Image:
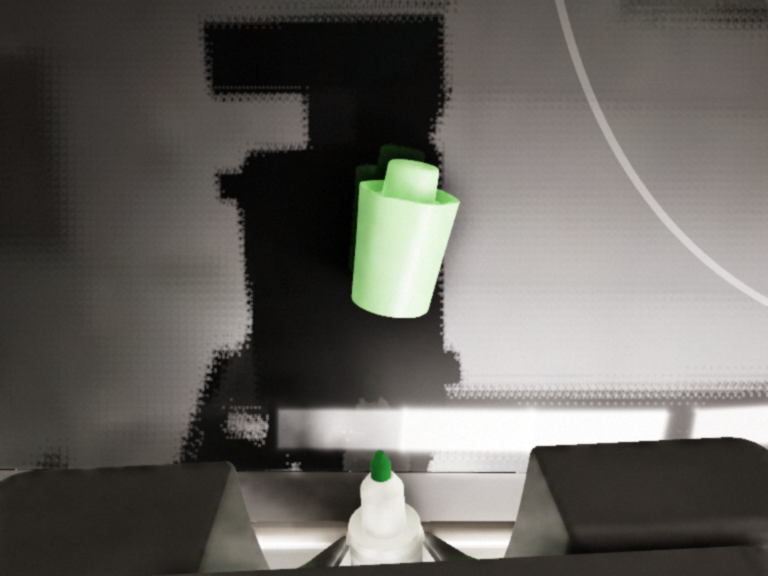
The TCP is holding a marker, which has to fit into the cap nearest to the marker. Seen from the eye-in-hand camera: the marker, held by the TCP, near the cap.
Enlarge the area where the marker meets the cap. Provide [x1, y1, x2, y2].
[180, 200, 540, 560]
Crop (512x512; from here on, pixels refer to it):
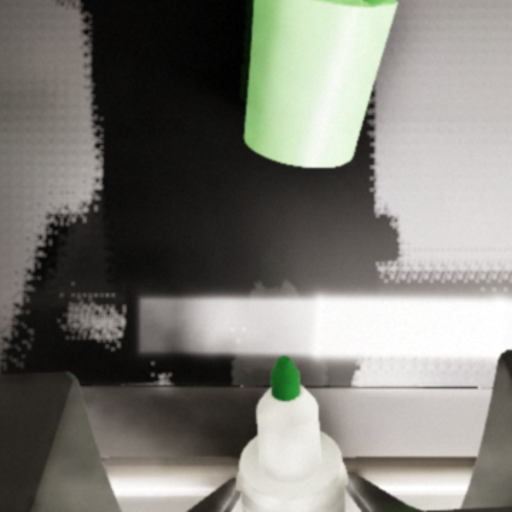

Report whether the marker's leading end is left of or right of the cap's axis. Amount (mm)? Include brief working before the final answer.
Leading end at x=283, y=358, cap at x=298, y=145
Gap along the axis ≈ 30.6 mm
Pushed straight in, it lands at x=319, y=166
Its miss has a component of 24.0 px right
Scale that way ≈ 7.24 px/mm
Offset = 24.0 / 7.24 = 3.3 mm
Answer: Right, 3.3 mm

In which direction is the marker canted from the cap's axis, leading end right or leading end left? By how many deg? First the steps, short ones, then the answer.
Leading end at x=283, y=358
20 mm back along its center line: x=290, y=464
If it were straight, that would be at x=263, y=469
The difference has a component of 26.5 px right
At about 6.52 px/mm, that's 26.5 / 6.52 = 4.1 mm
Its tail end leans asin(4.1 / 20) = 12° that way, so its leading end points left
Answer: Left, 12°

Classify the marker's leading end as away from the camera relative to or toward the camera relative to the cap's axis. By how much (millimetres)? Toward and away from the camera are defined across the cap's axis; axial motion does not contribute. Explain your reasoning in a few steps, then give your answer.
Leading end at x=283, y=358, cap at x=298, y=145
Gap along the axis ≈ 30.6 mm
Pushed straight in, it lands at x=319, y=166
Its miss has a component of 17.0 px toward the camera
Scale that way ≈ 2.61 px/mm
Offset = 17.0 / 2.61 = 6.5 mm
Answer: Toward, 6.5 mm

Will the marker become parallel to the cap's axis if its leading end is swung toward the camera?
No

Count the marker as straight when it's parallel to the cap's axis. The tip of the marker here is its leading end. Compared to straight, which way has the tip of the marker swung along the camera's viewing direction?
Toward the camera

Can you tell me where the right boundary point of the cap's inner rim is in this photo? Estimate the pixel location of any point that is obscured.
x=348, y=154

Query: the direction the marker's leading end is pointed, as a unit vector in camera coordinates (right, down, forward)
[-0.05, -0.92, -0.39]

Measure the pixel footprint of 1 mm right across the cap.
7.1

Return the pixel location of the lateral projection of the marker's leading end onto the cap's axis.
x=266, y=330

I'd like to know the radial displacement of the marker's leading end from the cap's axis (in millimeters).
7.3 mm
